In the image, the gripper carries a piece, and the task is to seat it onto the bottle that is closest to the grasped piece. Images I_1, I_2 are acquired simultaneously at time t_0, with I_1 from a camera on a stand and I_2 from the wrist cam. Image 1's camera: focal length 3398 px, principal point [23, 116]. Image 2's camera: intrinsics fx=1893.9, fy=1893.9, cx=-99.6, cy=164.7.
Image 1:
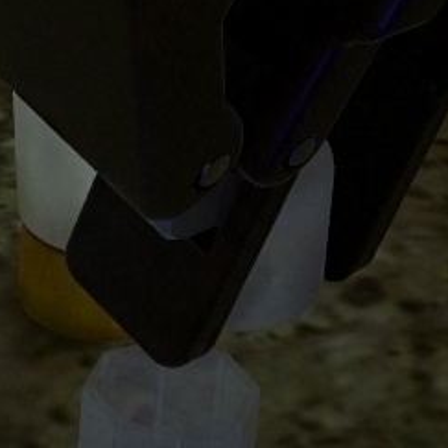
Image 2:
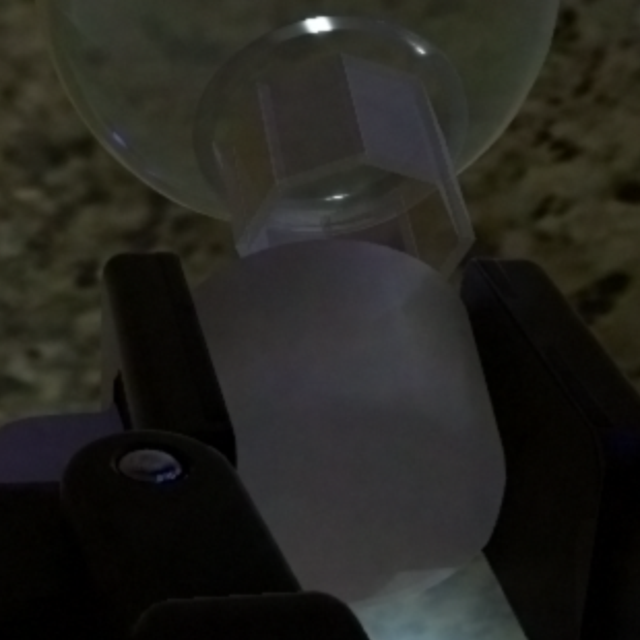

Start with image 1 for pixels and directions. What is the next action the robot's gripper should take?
Move the piece 3.9 mm left and 4.8 mm toward the camera. Then push it straight on.
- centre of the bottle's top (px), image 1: [171, 387]
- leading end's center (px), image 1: [212, 271]
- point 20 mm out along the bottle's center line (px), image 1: [182, 255]
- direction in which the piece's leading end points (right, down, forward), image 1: [-0.06, 0.86, 0.50]
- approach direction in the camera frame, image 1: [-0.05, 0.86, 0.50]
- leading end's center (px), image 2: [313, 353]
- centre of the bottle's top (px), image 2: [355, 243]
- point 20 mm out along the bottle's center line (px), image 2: [391, 394]
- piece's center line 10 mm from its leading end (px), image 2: [329, 435]
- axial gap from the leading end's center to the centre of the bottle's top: 15.0 mm
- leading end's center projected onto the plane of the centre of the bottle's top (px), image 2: [291, 243]
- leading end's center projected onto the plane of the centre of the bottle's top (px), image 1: [203, 369]
